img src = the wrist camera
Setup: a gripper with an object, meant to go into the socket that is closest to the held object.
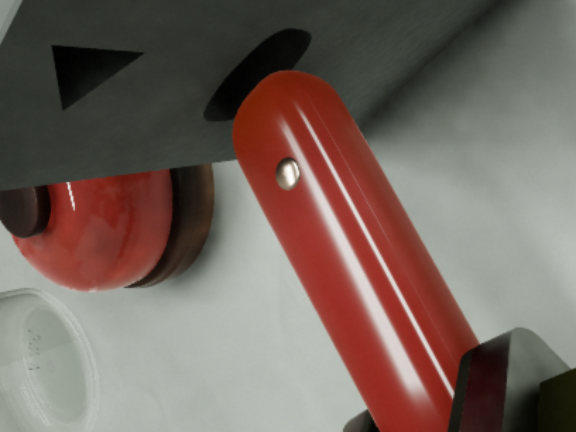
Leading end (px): (264, 87)
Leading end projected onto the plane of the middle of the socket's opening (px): (257, 78)
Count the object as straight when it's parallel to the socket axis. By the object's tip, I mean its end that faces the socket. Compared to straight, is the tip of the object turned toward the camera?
No
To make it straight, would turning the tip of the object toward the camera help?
Yes
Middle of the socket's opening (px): (256, 78)
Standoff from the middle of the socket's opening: 2 mm
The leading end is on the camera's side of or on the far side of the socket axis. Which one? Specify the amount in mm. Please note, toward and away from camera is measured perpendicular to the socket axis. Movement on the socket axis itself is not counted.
0 mm
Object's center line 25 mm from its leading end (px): (336, 221)
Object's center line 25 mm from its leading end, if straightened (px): (352, 219)
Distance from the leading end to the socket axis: 0 mm
